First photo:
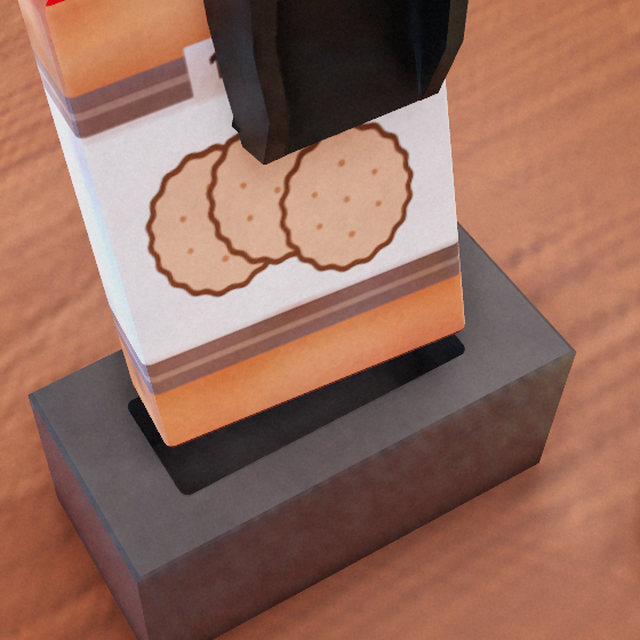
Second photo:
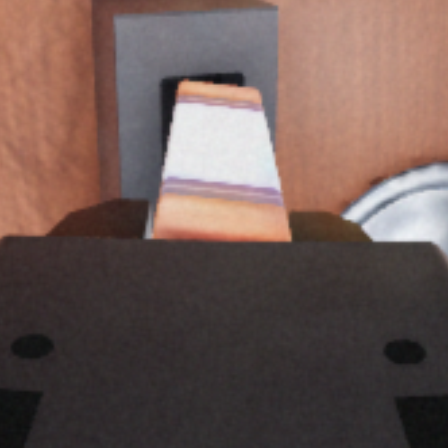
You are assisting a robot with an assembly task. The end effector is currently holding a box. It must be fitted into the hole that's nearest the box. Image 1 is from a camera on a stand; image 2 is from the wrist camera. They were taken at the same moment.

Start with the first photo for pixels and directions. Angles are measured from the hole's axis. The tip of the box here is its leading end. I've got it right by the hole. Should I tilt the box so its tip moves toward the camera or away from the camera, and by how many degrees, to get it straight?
Tip away from the camera, 14°
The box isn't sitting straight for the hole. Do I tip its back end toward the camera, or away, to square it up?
Toward
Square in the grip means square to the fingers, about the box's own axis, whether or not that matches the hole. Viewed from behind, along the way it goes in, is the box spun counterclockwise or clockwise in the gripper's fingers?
clockwise
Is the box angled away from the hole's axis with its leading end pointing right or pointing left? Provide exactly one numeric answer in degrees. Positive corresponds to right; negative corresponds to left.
9
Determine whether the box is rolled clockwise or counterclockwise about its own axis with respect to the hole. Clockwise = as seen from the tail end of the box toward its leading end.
Clockwise
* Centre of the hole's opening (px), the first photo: (296, 377)
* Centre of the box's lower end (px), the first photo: (296, 359)
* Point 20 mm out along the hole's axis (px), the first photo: (298, 300)
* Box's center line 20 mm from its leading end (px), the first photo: (277, 256)
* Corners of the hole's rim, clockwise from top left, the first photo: (124, 403), (398, 267), (468, 351), (183, 498)
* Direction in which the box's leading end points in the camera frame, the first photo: [0.23, 0.74, 0.63]
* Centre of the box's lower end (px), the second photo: (206, 189)
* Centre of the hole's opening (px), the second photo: (203, 183)
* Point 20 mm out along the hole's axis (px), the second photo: (230, 220)
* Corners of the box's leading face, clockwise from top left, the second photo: (179, 78), (260, 87), (230, 287), (158, 279)
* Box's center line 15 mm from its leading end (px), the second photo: (206, 218)
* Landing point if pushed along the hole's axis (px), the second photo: (201, 182)
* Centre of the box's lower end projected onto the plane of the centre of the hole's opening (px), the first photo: (296, 374)
